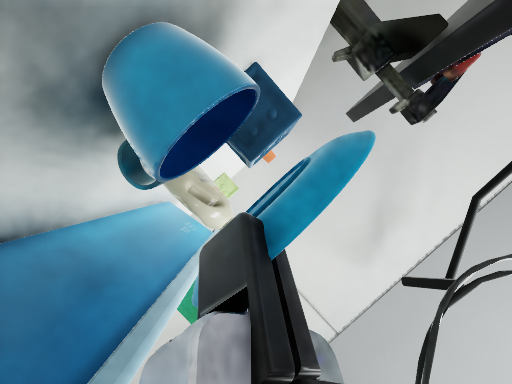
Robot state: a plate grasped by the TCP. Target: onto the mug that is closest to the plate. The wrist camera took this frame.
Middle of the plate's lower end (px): (263, 198)
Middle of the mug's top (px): (211, 137)
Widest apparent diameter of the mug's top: 139 px
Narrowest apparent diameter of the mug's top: 38 px
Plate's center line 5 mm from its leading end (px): (271, 206)
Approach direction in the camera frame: [-0.67, -0.74, -0.03]
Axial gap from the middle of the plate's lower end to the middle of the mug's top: 34.9 mm
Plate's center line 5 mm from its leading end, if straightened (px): (270, 206)
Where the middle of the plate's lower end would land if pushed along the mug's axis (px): (209, 139)
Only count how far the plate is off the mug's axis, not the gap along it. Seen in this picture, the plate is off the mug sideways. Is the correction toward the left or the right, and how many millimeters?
Toward the right, 1.1 mm
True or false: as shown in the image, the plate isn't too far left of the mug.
False
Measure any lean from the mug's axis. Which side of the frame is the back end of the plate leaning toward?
Right
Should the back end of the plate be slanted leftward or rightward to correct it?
It should be slanted leftward.
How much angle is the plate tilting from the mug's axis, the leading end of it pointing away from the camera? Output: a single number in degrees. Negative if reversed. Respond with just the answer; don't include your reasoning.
+1
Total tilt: 2°
